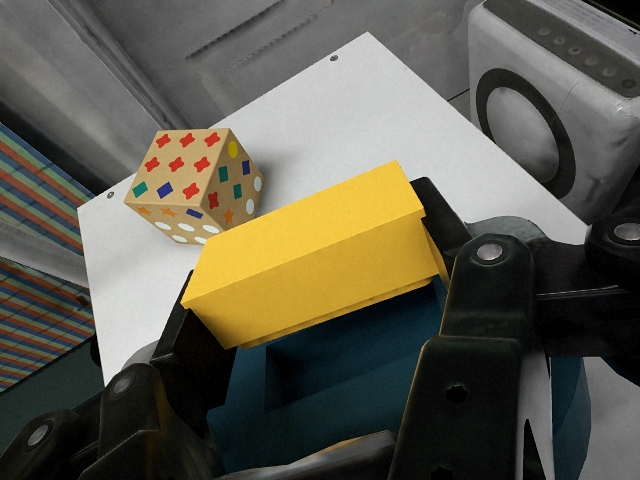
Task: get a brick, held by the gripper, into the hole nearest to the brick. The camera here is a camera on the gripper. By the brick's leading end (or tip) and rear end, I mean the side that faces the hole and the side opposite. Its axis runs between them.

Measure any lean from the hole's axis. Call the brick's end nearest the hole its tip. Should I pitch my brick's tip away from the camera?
No.

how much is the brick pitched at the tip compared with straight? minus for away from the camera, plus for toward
-7°

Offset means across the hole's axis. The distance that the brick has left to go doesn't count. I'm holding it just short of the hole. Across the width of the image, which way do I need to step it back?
To the right.

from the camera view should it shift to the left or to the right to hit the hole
to the right

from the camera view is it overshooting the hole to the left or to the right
to the left

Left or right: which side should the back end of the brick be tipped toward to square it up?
Right

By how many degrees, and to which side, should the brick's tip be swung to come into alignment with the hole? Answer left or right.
4 degrees, left

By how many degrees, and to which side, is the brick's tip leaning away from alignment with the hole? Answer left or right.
4 degrees, right

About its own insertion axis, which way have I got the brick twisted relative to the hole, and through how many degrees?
Clockwise, through 8 degrees.

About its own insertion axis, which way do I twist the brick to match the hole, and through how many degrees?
Counterclockwise, through 8 degrees.

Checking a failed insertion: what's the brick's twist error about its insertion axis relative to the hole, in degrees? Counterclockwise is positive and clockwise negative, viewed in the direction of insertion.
-8°

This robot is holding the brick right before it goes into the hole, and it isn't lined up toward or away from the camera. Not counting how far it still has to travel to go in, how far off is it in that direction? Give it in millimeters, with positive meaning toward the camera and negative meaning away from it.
+2 mm

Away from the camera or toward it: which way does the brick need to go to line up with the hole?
away
